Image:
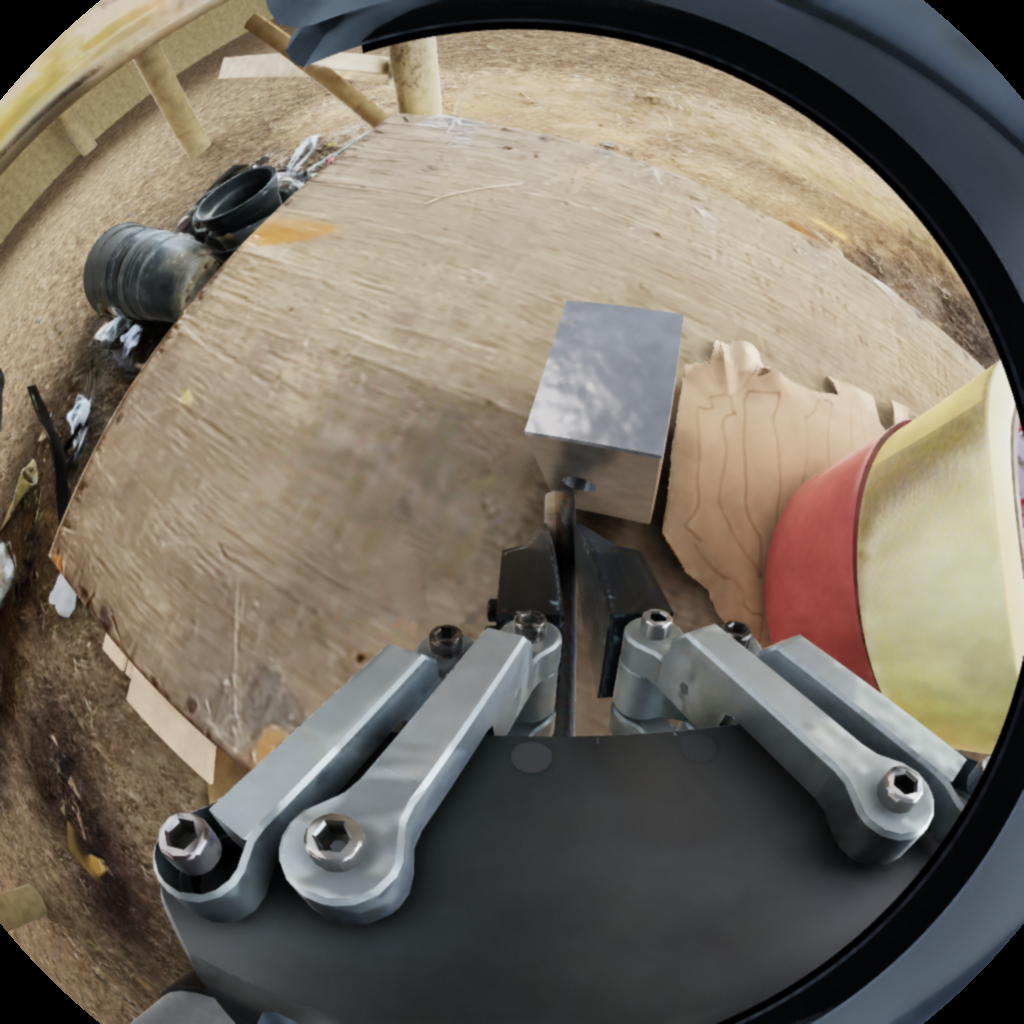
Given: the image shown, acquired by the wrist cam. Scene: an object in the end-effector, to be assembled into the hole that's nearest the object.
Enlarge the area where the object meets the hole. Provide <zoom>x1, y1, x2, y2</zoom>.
<zoom>500, 460, 640, 600</zoom>
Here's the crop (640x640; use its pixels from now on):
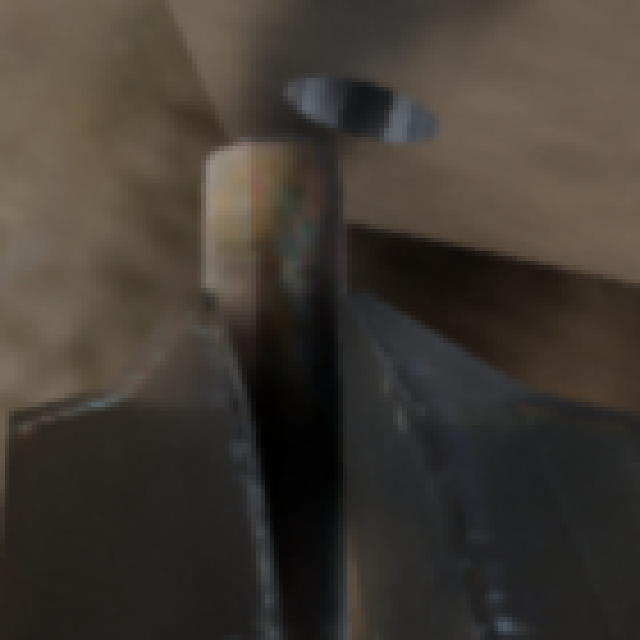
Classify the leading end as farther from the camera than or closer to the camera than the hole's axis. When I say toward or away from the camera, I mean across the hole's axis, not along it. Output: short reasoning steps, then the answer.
Leading end at (273, 146), hole at (363, 110)
Gap along the axis ≈ 0.8 mm
Pushed straight in, it lands at (276, 134)
Its miss has a component of 45.9 px farther from the camera
Scale that way ≈ 5.1 px/mm
Offset = 45.9 / 5.1 = 9.0 mm
Final answer: farther
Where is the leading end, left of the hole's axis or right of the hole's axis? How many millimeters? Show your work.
Leading end at (273, 146), hole at (363, 110)
Gap along the axis ≈ 0.8 mm
Pushed straight in, it lands at (276, 134)
Its miss has a component of 77.1 px left
Scale that way ≈ 15.58 px/mm
Offset = 77.1 / 15.58 = 4.9 mm
Final answer: 4.9 mm left
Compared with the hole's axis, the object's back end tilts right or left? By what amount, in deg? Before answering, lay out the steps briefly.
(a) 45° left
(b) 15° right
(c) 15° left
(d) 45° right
Leading end at (273, 146)
20 mm back along its center line: (275, 445)
If it were straight, that would be at (192, 433)
The difference has a component of 83.5 px right
At about 15.66 px/mm, that's 83.5 / 15.66 = 5.3 mm
Its back end leans asin(5.3 / 20) = 15° that way, so its leading end points left
Final answer: b
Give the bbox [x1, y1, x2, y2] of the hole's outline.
[286, 76, 440, 142]
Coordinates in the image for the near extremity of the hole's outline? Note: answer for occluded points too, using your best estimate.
(371, 83)
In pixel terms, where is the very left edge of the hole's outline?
(285, 89)
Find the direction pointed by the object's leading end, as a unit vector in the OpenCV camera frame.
[0.02, -0.97, 0.26]
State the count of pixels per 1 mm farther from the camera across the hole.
5.5
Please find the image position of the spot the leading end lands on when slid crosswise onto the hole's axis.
(359, 123)
